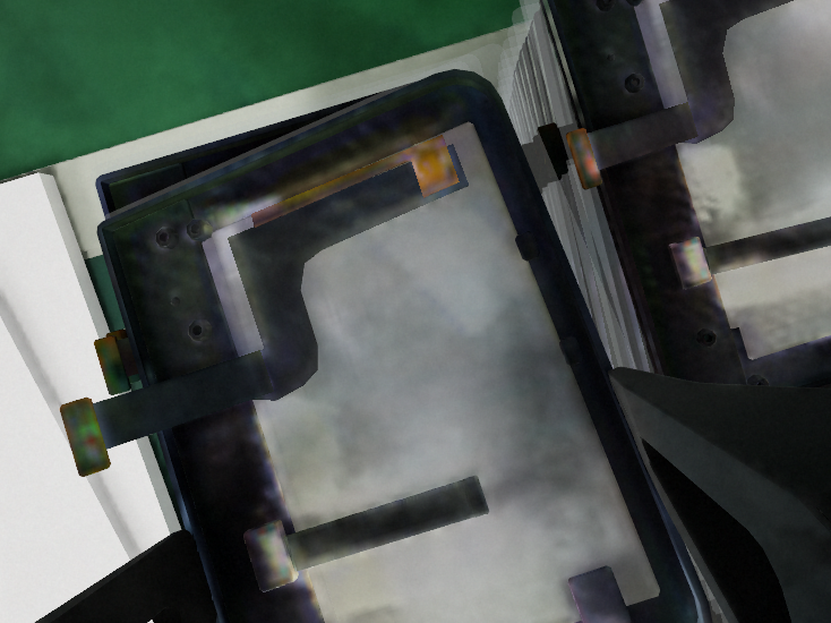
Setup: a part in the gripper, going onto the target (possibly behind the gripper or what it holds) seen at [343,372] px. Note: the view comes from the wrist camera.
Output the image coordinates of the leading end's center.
[387, 414]

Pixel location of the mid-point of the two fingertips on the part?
[401, 479]

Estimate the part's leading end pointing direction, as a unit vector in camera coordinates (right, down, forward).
[0.17, 0.09, 0.98]

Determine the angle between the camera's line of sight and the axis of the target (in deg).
15

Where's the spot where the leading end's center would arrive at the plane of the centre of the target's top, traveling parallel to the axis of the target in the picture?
[396, 396]

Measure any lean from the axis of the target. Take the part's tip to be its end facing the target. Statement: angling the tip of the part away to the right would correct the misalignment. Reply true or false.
false

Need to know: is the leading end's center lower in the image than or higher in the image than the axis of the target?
lower

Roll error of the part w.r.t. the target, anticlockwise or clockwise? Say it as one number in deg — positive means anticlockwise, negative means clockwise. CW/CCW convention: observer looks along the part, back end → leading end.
6

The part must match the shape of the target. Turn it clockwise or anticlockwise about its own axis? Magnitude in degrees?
6° clockwise

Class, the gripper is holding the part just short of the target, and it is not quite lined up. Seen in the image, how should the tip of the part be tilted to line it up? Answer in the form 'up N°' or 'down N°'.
up 8°
